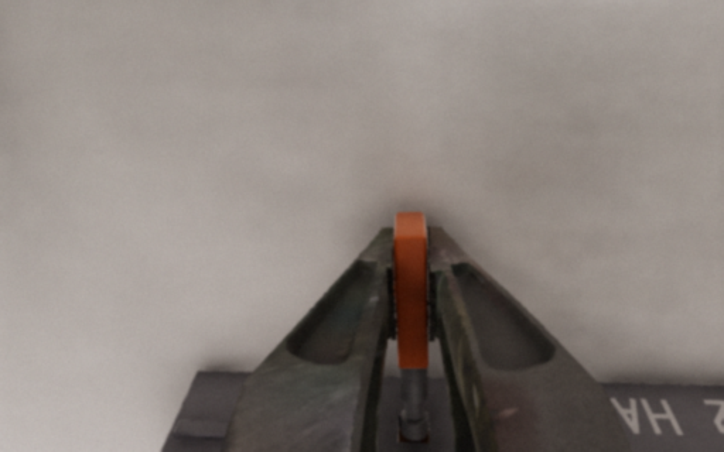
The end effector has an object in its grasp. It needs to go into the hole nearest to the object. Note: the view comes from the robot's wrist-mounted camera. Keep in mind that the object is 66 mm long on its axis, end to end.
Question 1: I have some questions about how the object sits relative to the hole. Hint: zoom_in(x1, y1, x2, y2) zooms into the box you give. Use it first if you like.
zoom_in(350, 302, 500, 452)
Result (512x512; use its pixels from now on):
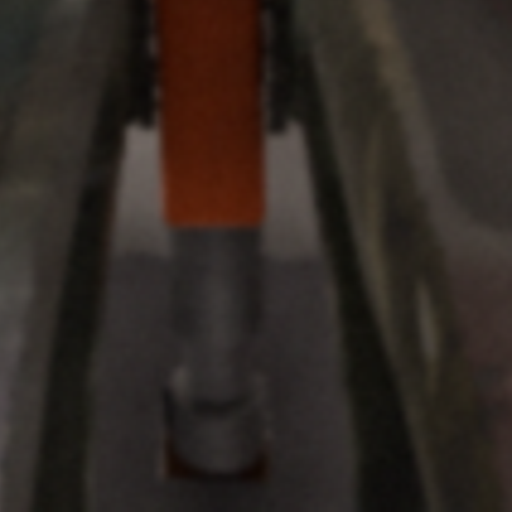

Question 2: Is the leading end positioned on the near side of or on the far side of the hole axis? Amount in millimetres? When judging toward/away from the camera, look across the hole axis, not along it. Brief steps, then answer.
Leading end at (219, 445), hole at (215, 434)
Gap along the axis ≈ 3.7 mm
Pushed straight in, it lands at (219, 473)
Its miss has a component of 39.5 px to the near side
Scale that way ≈ 9.6 px/mm
Offset = 39.5 / 9.6 = 4.1 mm
=> Near side, 4.1 mm

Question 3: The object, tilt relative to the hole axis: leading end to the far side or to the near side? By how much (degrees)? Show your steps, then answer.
If it were straight, the object would be seen about 38° from end-on
It's seen about 49° from end-on
Its back end leans 49 - 38 = 11° to the far side, so its leading end points to the near side
=> Near side, 11°
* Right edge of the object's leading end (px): (265, 446)
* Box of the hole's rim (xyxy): [161, 389, 269, 481]
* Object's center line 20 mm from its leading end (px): (214, 250)
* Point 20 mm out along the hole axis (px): (215, 277)
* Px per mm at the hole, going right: 11.2
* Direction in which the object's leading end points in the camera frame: [0.05, 0.94, 0.33]
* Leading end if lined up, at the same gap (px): (215, 406)
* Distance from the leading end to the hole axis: 4.1 mm
